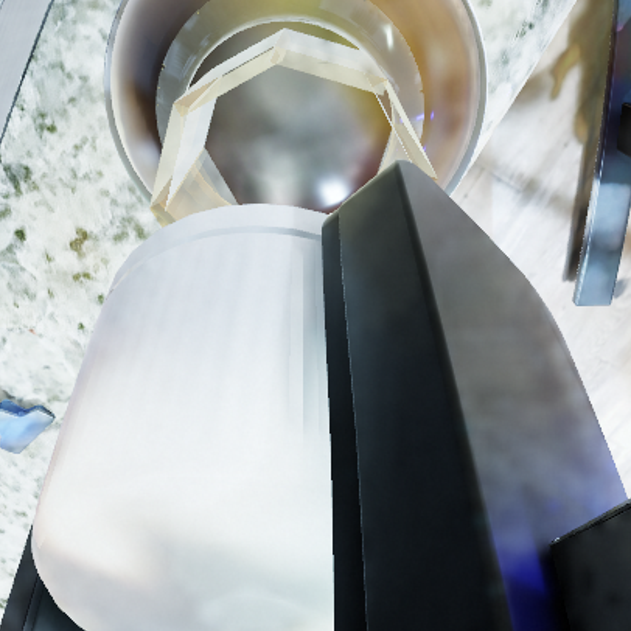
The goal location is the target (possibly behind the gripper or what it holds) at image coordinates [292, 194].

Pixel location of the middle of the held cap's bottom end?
(270, 356)
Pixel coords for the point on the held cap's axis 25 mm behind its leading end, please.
(242, 612)
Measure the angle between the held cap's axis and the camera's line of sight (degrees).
41°
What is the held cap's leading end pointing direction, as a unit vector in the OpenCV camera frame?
[0.02, -0.49, 0.87]
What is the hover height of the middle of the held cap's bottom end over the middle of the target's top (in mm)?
4.4 mm
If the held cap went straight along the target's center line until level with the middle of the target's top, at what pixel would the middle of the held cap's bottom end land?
(272, 331)
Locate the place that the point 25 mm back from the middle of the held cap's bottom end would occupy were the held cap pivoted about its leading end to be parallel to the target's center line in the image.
(247, 578)
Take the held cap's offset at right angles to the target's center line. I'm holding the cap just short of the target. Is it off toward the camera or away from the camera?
It's off away from the camera.
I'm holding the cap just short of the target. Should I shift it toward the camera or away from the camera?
I should shift it toward the camera.
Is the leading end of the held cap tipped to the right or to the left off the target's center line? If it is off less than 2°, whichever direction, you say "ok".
ok
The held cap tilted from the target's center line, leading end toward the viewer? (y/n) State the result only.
Yes
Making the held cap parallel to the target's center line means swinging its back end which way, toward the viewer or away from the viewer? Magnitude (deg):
Toward, 9°
